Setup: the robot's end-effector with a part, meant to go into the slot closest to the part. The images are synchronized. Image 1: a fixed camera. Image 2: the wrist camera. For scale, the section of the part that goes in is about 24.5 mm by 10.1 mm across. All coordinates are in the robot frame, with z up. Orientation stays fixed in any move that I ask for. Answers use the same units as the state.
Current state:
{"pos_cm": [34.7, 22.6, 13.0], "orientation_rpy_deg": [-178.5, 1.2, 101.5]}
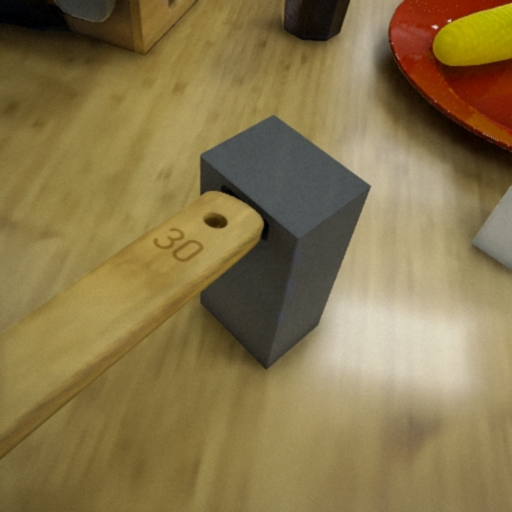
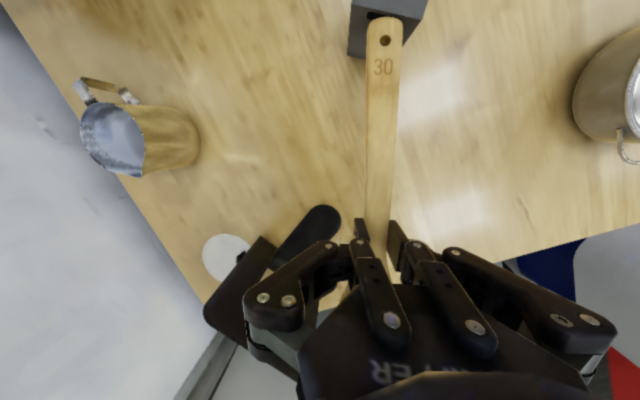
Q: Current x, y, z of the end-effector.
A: [34.7, 22.6, 13.0]
